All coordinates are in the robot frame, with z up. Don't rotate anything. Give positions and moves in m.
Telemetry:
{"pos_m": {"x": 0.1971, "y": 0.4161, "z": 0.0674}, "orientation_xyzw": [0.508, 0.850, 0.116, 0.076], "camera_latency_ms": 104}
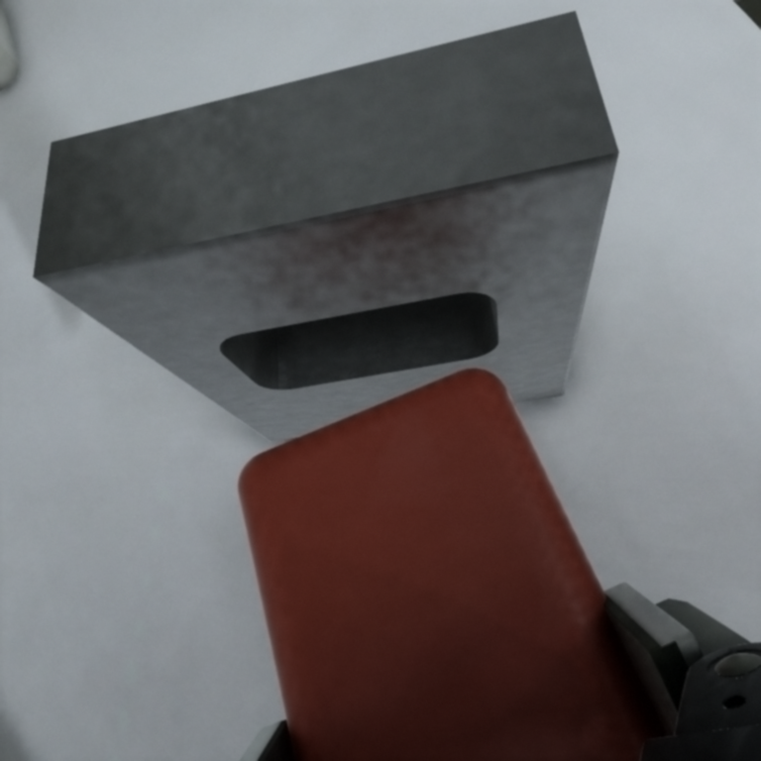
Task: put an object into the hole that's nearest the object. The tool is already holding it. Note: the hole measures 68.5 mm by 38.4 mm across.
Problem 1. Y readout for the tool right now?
0.4161

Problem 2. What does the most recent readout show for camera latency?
104 ms

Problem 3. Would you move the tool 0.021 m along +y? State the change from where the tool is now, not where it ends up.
{"x": 0.0000, "y": 0.0210, "z": 0.0000}
